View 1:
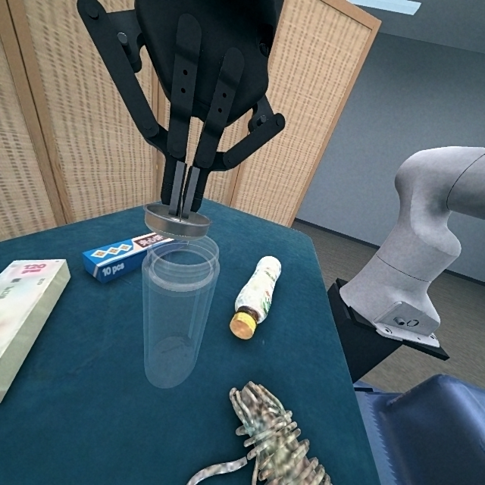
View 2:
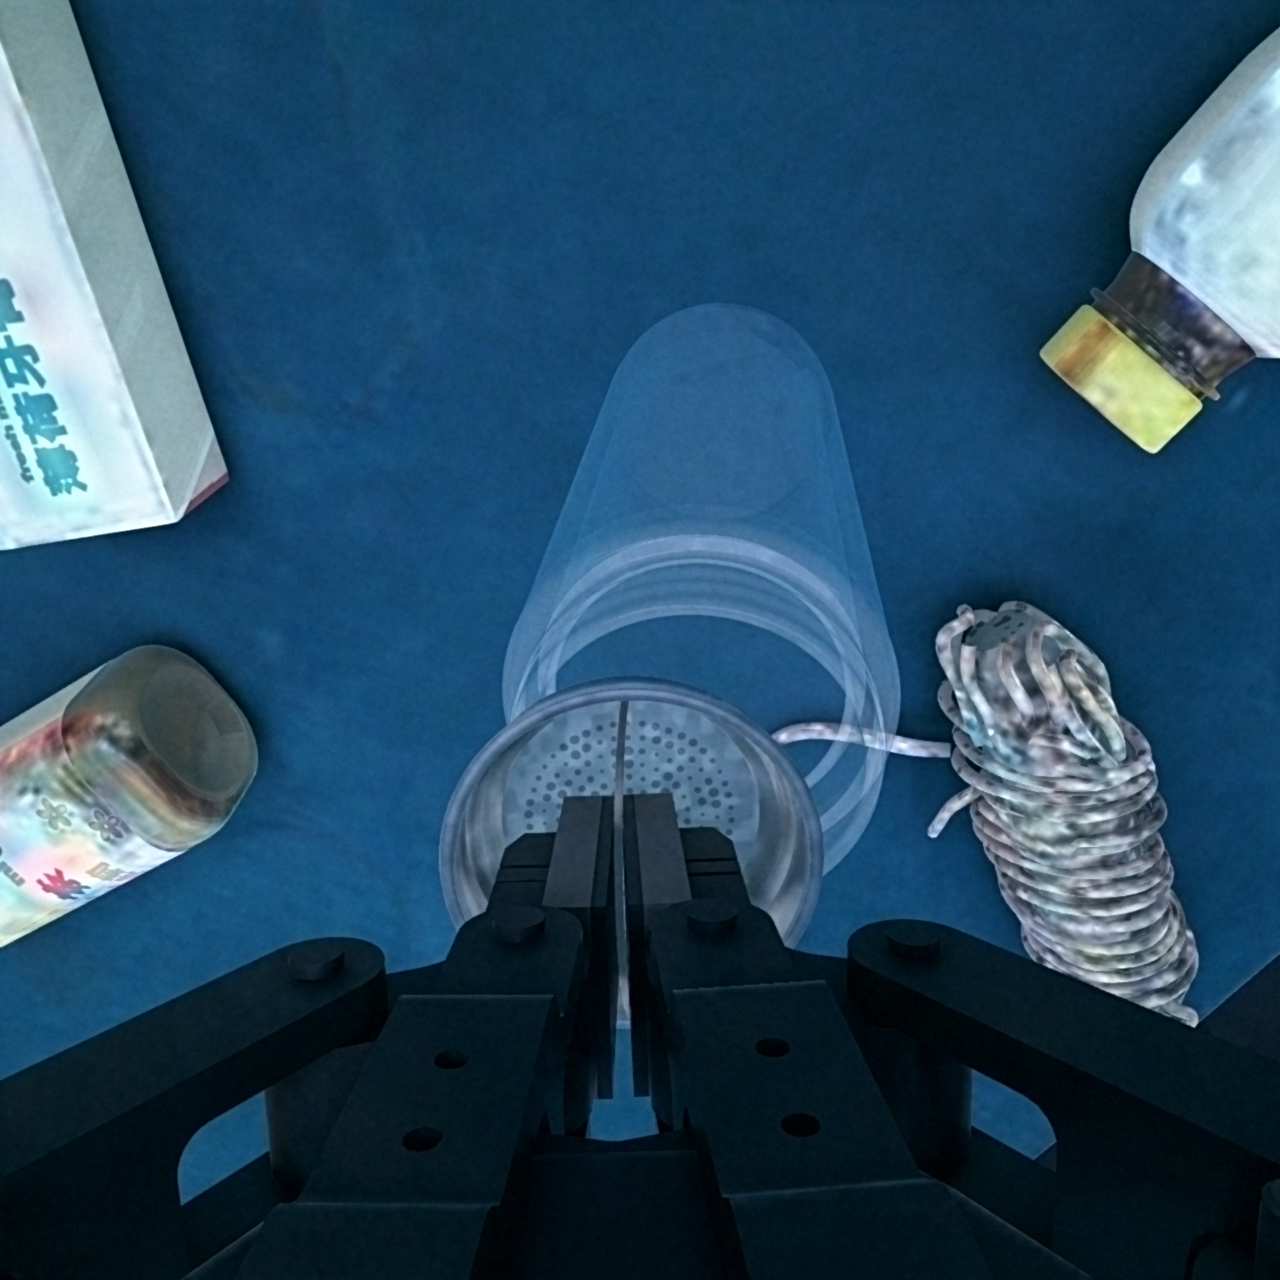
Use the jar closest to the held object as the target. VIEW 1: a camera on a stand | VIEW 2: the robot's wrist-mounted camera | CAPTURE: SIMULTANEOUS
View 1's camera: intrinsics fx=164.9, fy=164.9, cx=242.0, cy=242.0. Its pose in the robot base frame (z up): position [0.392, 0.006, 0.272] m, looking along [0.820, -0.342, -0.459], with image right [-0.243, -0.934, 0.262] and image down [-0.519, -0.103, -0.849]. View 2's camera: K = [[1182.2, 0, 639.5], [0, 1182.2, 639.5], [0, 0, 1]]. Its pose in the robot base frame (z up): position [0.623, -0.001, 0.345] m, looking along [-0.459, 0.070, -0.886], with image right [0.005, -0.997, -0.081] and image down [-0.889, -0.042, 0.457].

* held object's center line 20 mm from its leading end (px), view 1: (182, 207)
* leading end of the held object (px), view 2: (630, 816)
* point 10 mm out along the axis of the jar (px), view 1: (187, 235)
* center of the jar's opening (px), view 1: (186, 245)
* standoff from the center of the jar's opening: 13 mm

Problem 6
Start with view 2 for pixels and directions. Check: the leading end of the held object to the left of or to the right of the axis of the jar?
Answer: left

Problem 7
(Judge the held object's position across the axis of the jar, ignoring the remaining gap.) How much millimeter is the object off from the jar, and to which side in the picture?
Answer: 9 mm to the left
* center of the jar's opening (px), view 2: (693, 770)
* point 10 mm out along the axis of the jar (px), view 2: (690, 808)
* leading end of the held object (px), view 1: (176, 231)

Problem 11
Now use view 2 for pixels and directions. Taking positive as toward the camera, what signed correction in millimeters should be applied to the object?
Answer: +1 mm

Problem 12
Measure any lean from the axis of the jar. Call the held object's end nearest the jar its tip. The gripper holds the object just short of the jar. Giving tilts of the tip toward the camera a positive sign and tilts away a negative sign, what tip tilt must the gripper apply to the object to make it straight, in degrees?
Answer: +10°

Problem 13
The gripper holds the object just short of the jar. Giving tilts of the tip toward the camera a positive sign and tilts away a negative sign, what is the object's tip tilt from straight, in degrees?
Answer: -10°
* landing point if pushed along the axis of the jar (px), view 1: (175, 244)
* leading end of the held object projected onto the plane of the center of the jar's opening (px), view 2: (637, 768)
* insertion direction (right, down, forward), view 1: [-0.26, 0.85, 0.46]

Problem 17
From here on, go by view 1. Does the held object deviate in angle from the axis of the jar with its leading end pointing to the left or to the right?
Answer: left

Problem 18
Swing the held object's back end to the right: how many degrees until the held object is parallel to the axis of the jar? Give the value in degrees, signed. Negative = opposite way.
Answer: -6
